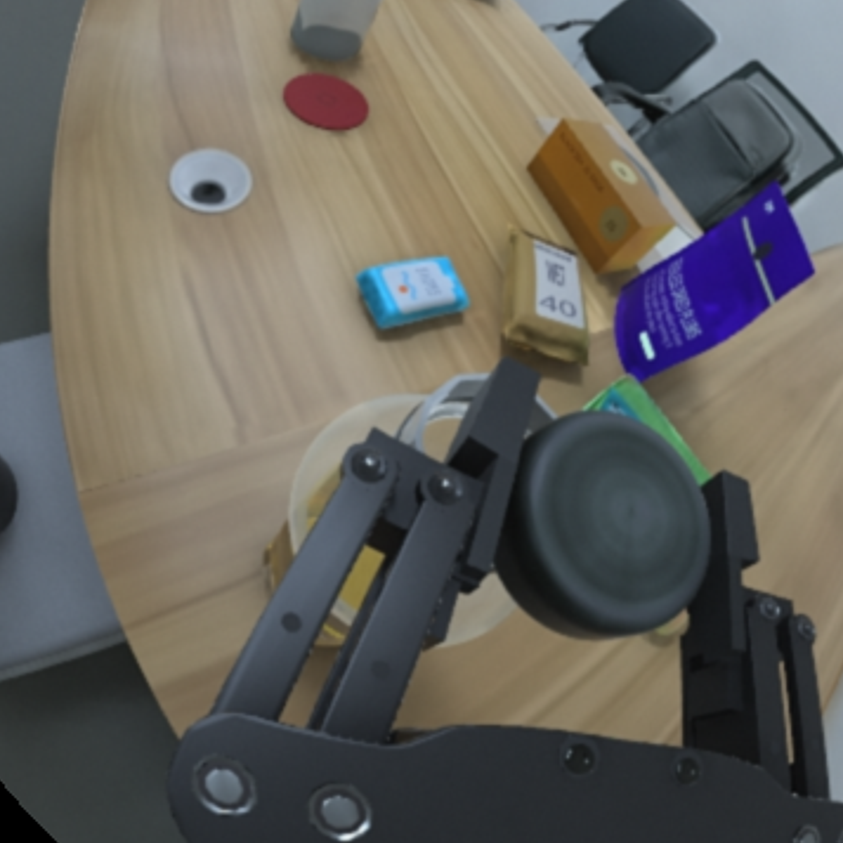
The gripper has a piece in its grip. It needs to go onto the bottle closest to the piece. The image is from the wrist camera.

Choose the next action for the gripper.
Swing the piece's rear end 2 deg away from the camera, pivoting on its leading end. Move the piece 21.6 mm up in the image and 1.6 mm toward the camera. Then push it straight on.
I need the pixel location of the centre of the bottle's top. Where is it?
[500, 451]
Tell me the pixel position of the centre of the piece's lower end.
[588, 530]
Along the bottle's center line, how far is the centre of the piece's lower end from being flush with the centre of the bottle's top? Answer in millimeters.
8.7 mm
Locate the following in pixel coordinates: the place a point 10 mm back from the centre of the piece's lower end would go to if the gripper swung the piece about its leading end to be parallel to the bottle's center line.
[622, 516]
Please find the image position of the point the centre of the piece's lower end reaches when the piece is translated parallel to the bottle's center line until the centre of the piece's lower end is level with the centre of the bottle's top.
[563, 541]
